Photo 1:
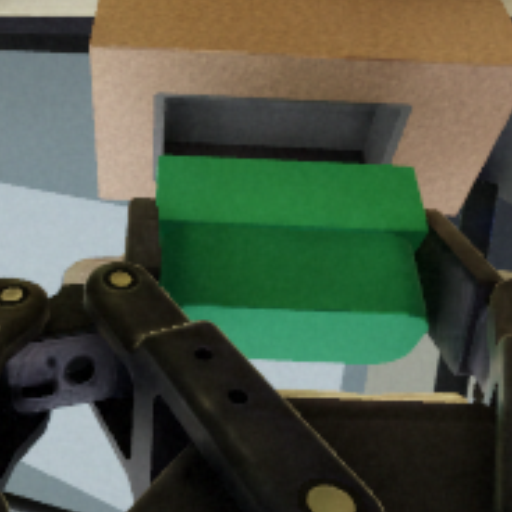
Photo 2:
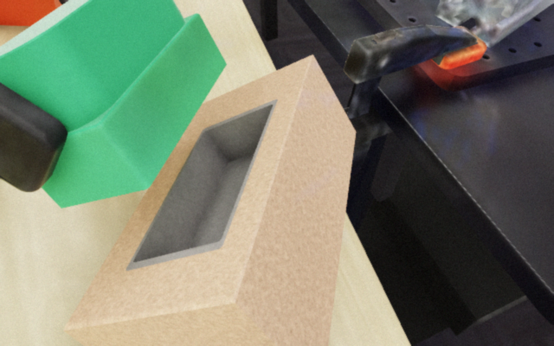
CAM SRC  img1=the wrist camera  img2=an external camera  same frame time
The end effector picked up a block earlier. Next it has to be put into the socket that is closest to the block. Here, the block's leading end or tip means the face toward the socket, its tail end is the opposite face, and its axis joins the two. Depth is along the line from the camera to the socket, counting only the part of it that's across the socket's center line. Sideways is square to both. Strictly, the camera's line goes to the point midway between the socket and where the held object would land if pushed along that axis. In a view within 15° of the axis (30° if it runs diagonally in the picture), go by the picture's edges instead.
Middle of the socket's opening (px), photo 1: [274, 145]
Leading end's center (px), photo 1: [276, 197]
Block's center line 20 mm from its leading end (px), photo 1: [282, 264]
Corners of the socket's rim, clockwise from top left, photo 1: [164, 96], [402, 107], [371, 189], [161, 179]
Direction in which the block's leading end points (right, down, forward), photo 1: [0.03, -0.79, 0.61]
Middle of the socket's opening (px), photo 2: [210, 174]
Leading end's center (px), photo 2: [153, 127]
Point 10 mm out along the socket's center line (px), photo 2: [192, 152]
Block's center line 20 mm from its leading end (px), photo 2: [113, 70]
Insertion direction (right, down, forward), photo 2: [0.50, 0.71, 0.50]
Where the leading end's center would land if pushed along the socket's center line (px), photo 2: [199, 181]
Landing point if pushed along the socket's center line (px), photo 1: [270, 135]

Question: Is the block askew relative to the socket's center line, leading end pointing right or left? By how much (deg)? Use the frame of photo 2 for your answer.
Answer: 4.8° left

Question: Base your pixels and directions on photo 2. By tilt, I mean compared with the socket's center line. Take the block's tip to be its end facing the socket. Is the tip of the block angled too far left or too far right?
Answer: Too far left

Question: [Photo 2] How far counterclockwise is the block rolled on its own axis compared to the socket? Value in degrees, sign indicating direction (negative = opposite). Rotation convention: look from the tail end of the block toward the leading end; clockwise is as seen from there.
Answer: -0.5

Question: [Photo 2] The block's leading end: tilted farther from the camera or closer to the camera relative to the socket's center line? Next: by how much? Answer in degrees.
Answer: 3.5° farther

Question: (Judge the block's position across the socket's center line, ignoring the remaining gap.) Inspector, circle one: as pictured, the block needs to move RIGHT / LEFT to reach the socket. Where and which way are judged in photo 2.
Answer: Right

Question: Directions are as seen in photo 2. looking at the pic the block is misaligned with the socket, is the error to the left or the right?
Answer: to the left
